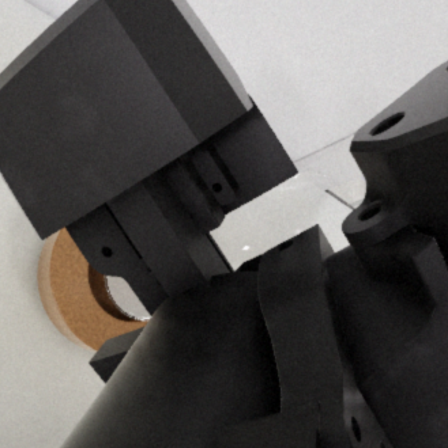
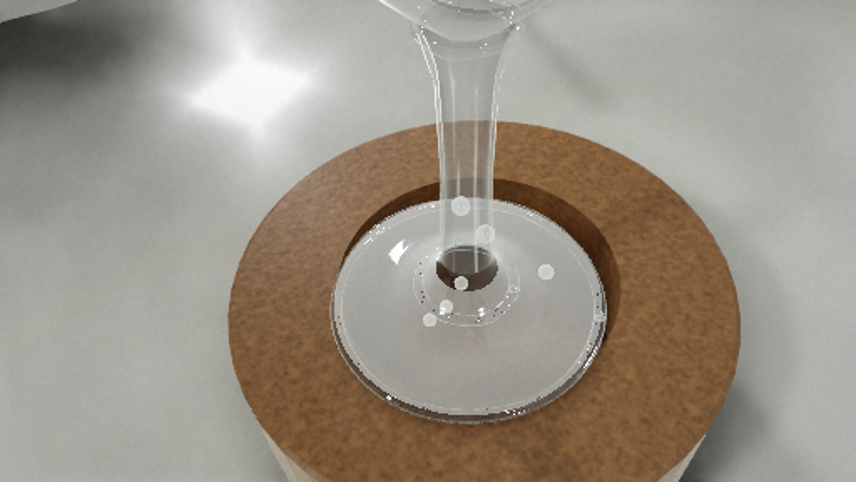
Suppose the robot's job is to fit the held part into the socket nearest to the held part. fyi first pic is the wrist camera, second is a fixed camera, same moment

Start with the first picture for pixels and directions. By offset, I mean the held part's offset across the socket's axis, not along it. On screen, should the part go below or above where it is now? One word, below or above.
above

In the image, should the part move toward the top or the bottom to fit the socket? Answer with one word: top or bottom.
top

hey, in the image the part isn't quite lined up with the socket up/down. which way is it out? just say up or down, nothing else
down

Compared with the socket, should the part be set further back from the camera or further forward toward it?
Further forward
